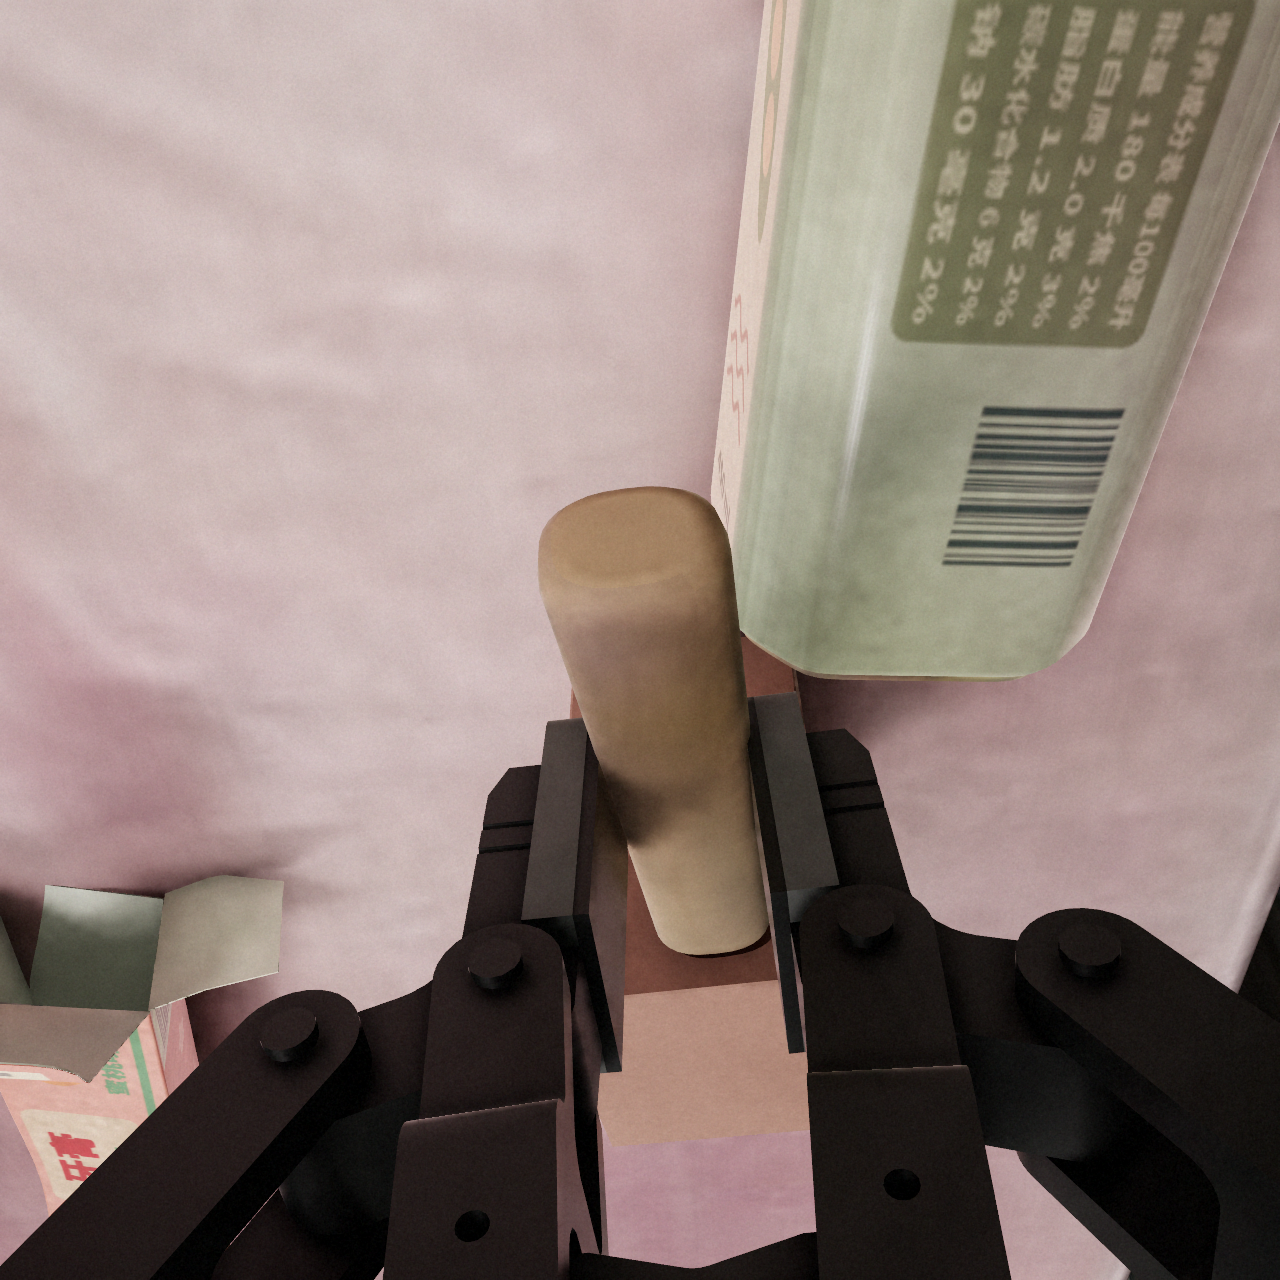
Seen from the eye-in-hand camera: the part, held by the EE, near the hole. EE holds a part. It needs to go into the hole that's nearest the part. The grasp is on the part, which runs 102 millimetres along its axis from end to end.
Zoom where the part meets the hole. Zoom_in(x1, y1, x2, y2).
zoom_in(320, 470, 1070, 1220)
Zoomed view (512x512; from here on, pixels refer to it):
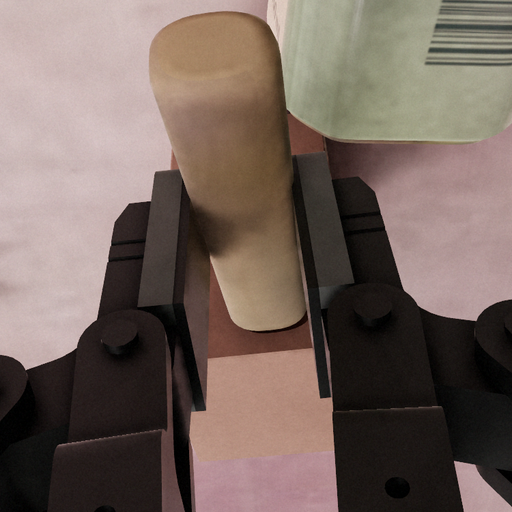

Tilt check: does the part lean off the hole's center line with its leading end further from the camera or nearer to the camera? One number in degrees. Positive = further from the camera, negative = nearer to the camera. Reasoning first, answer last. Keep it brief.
If it were straight, the part would be seen about 36° from end-on
It's seen about 19° from end-on
Its back end leans 36 - 19 = 17° nearer to the camera, so its leading end points further from the camera
Answer: 17

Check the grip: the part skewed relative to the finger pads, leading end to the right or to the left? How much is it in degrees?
0°

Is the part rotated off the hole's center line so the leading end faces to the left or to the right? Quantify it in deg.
Left, 1°

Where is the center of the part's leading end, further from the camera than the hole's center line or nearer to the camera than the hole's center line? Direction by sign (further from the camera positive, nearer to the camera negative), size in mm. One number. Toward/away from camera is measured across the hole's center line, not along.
-10.6

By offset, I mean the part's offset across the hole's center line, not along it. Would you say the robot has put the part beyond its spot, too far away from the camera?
No

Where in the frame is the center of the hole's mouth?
[275, 307]

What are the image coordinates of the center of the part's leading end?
[267, 303]

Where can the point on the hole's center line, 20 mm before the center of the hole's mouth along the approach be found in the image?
[262, 257]

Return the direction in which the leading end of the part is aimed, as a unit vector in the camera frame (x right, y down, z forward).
[0.12, 0.51, 0.85]

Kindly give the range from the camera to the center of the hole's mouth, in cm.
22.9 cm

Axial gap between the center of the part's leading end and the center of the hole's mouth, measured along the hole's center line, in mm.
16.9 mm

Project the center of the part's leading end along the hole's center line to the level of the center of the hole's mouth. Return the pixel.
[278, 344]

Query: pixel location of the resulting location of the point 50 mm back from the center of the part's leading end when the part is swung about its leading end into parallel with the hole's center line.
[226, 149]
